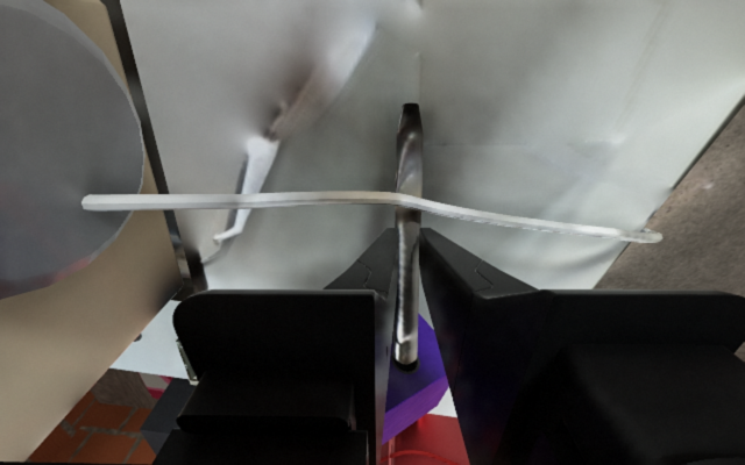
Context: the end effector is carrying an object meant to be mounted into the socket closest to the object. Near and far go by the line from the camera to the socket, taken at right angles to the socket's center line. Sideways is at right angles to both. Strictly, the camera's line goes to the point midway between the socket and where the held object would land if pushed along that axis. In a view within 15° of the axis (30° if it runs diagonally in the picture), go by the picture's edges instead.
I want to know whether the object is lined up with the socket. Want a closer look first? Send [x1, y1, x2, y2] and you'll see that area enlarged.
[300, 230, 480, 410]
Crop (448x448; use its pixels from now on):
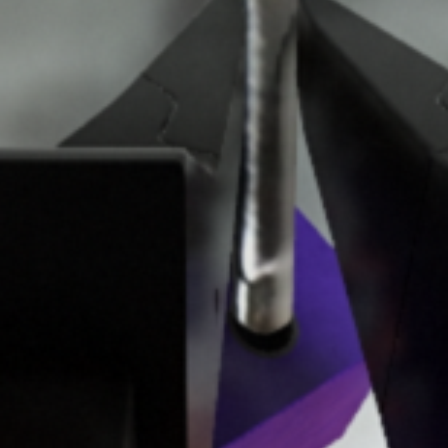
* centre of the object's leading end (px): (261, 322)
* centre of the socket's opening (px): (263, 322)
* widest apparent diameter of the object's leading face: 53 px
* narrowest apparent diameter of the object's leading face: 31 px
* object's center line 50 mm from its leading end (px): (267, 32)
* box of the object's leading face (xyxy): [235, 307, 288, 339]
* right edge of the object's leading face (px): (288, 328)
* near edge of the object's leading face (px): (252, 337)
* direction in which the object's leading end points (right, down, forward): [0.00, 0.99, 0.16]
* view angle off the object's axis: 57 deg
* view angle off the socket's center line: 36 deg
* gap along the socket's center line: 6.9 mm
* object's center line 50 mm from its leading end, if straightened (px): (353, 102)
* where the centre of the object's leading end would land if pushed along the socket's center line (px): (252, 345)
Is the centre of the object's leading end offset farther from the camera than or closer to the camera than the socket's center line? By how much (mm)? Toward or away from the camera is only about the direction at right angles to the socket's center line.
closer, 5.1 mm
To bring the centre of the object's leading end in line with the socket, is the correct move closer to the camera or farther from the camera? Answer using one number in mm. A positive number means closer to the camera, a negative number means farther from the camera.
-5.1
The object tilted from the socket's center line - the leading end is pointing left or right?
right
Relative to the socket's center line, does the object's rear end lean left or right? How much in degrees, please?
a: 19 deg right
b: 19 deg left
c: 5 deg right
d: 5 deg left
b
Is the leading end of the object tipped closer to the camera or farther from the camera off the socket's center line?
closer
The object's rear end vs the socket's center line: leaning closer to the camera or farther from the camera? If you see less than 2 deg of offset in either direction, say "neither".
farther
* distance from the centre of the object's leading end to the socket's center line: 5.1 mm
